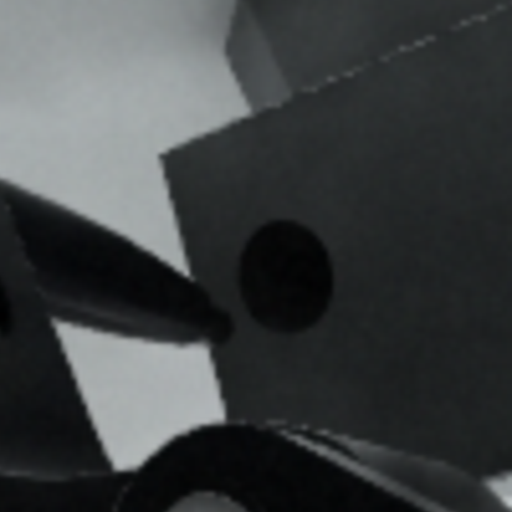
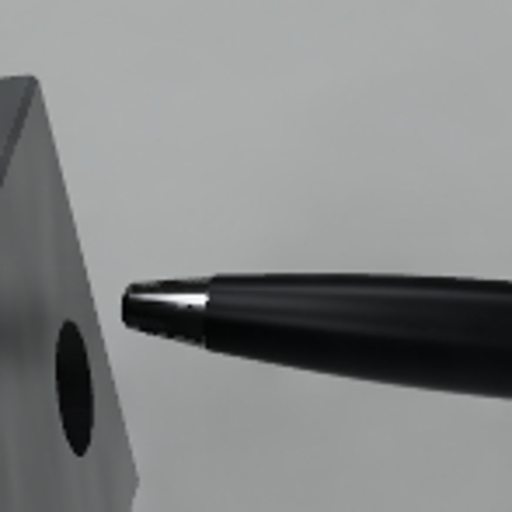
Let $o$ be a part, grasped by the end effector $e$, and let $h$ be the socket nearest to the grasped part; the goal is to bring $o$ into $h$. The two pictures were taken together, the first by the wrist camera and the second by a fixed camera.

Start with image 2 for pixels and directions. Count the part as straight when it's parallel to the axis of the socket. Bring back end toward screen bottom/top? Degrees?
Toward screen top, 11°

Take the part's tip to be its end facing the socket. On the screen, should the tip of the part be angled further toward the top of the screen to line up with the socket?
No

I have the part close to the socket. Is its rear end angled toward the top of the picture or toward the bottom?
Bottom

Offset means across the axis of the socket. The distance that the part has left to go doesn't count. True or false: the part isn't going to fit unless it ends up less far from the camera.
True

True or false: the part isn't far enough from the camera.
False

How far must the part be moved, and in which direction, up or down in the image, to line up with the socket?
5.9 mm down
